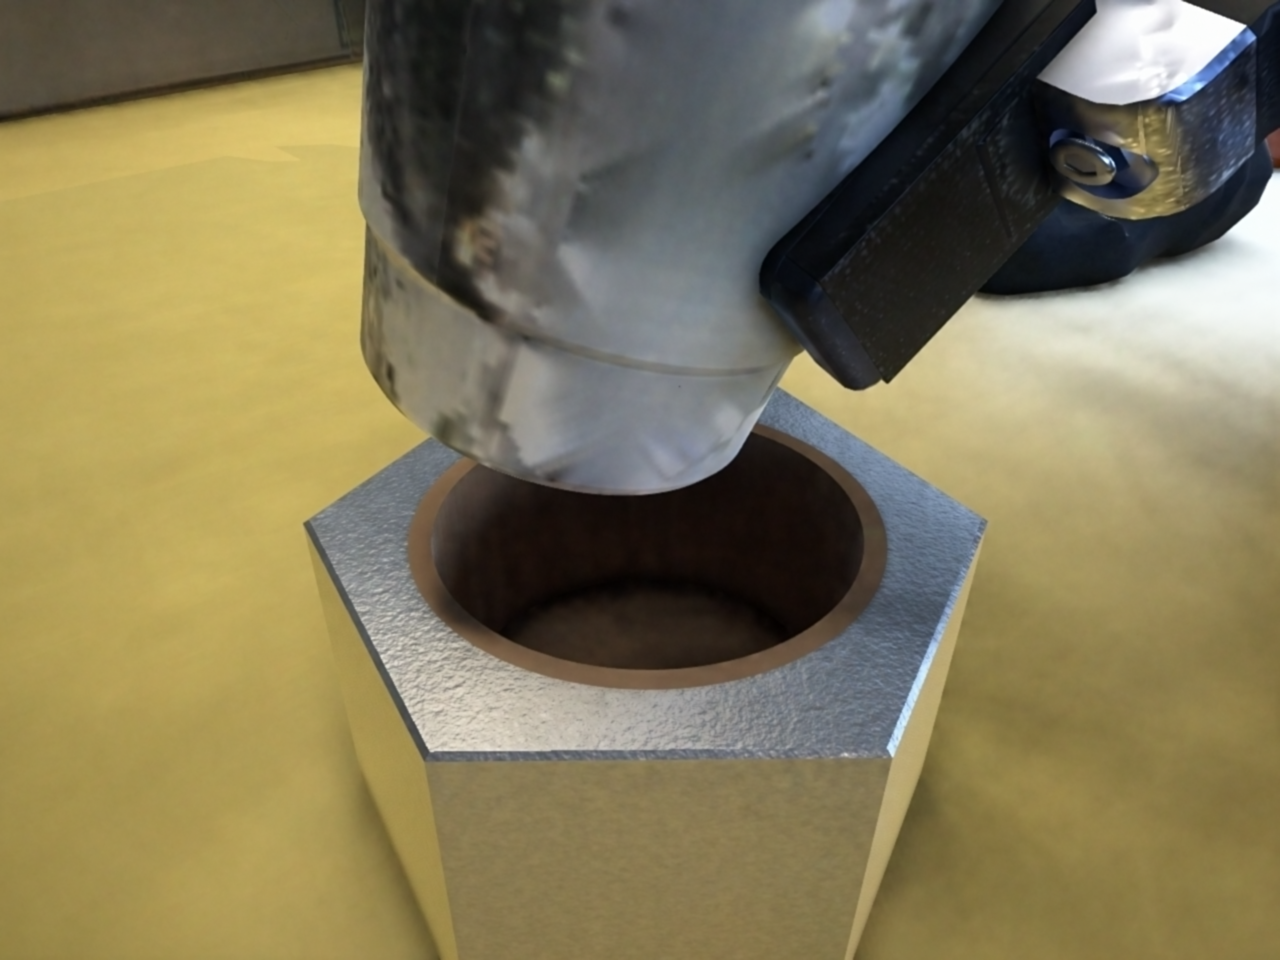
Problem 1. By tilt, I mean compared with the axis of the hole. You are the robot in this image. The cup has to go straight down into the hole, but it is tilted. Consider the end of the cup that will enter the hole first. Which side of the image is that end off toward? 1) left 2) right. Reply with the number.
1
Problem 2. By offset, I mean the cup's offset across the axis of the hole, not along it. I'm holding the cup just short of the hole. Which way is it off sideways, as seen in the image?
Left.
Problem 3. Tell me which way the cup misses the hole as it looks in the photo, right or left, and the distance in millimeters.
Left, 12.0 millimeters
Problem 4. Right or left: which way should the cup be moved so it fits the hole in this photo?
right
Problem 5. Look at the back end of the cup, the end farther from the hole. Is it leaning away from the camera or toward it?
Toward it
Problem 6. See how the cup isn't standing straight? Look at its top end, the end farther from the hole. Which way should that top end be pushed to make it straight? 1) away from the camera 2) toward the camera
1
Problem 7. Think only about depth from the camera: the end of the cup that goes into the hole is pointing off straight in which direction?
Away from the camera
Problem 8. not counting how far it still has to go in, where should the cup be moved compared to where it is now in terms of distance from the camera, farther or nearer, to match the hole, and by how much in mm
farther, 2.9 mm
